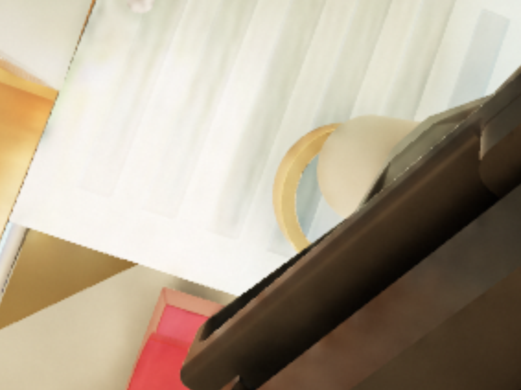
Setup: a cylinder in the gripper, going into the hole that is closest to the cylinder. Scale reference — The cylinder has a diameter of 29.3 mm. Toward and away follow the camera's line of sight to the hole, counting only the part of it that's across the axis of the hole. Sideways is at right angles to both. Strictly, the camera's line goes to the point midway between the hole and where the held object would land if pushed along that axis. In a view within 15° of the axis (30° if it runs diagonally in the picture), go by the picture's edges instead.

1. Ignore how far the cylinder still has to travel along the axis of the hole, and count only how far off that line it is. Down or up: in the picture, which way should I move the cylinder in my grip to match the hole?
down
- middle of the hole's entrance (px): (355, 200)
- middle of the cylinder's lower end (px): (369, 169)
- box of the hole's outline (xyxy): [295, 140, 412, 261]
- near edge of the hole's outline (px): (301, 174)
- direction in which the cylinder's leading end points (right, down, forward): [-0.26, 0.03, 0.97]
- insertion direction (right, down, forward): [-0.23, 0.03, 0.97]
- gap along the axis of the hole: 0.0014 m
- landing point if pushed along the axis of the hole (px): (368, 168)
